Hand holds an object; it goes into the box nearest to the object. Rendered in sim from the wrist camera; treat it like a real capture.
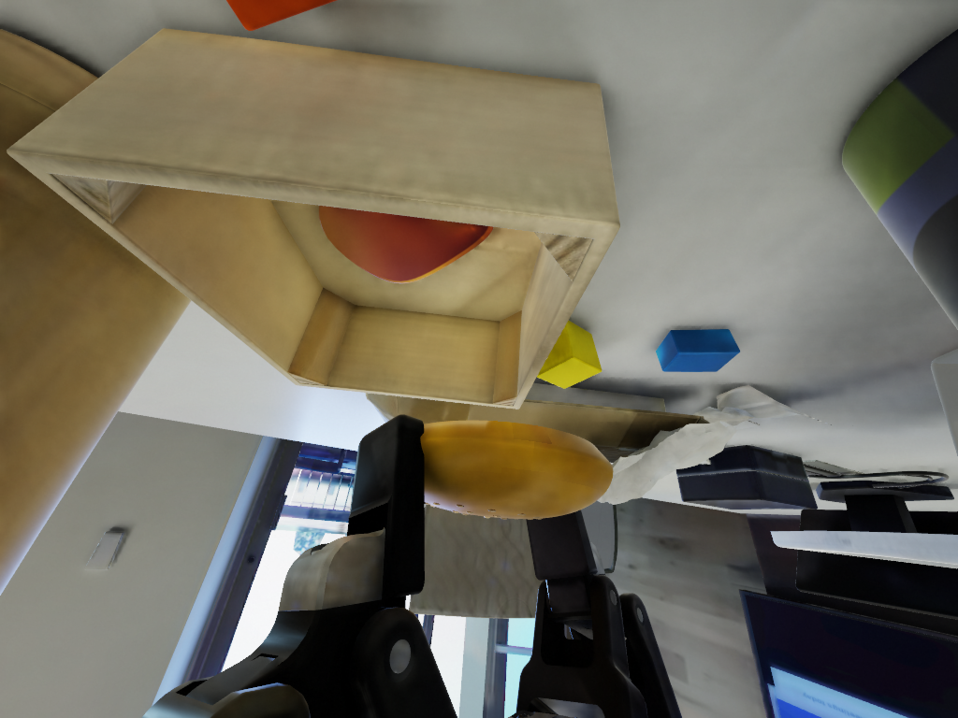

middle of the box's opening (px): (384, 341)
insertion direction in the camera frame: [0.09, -0.89, 0.45]
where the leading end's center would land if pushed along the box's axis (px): (501, 351)
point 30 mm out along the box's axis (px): (365, 414)
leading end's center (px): (495, 448)
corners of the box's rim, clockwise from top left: (47, 172), (599, 237), (512, 406), (299, 383)
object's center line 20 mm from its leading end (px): (491, 514)
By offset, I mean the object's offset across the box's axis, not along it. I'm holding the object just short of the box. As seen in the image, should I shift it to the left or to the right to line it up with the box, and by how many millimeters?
To the left, 46.2 mm
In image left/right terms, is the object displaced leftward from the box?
No
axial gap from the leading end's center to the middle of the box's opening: 37.8 mm
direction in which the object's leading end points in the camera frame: [0.08, -0.89, 0.46]
